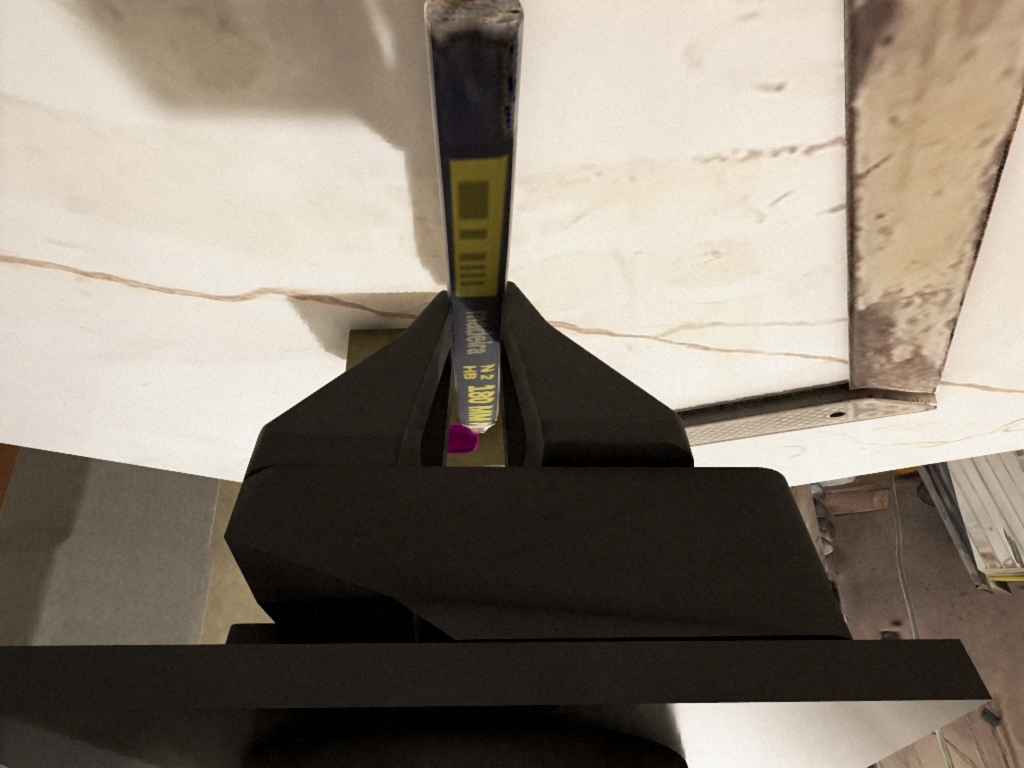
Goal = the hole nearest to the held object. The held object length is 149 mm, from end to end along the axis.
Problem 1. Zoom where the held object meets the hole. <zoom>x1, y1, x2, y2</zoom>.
<zoom>390, 340, 550, 500</zoom>
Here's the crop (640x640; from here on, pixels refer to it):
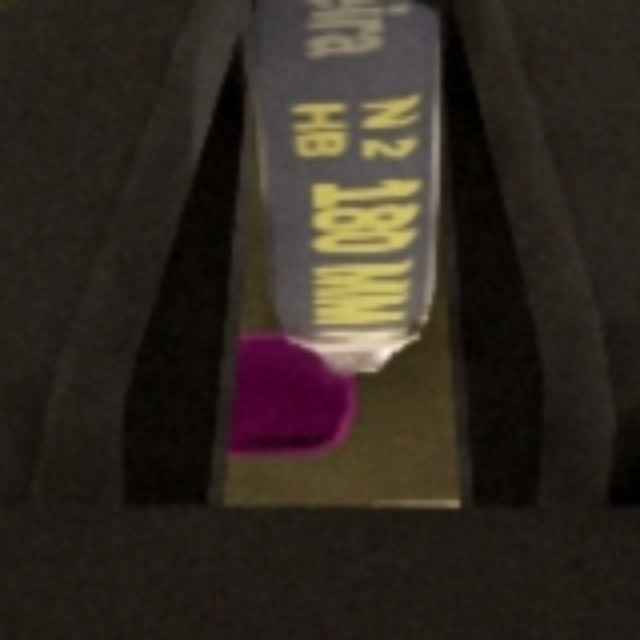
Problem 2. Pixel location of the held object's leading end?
(355, 366)
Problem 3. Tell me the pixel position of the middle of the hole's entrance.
(258, 394)
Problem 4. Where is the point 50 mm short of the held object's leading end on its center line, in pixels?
(352, 96)
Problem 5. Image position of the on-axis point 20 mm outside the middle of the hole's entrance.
(229, 323)
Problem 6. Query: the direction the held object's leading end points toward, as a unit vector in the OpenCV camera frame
[-0.05, 0.45, 0.89]
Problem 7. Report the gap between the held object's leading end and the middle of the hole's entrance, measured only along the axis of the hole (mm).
8 mm
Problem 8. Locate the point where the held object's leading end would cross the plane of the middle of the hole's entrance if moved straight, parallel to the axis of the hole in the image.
(362, 394)
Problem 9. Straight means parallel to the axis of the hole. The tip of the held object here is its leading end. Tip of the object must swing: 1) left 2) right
2
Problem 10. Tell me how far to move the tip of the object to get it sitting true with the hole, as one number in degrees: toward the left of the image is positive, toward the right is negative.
-5.7°
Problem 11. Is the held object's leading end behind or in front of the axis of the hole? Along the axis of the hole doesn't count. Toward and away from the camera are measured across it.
in front
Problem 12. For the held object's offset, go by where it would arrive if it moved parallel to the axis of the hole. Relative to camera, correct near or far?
Far
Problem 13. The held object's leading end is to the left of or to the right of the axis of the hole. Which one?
right
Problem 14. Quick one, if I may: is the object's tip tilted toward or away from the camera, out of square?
Toward
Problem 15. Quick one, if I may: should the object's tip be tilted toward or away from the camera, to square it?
Away
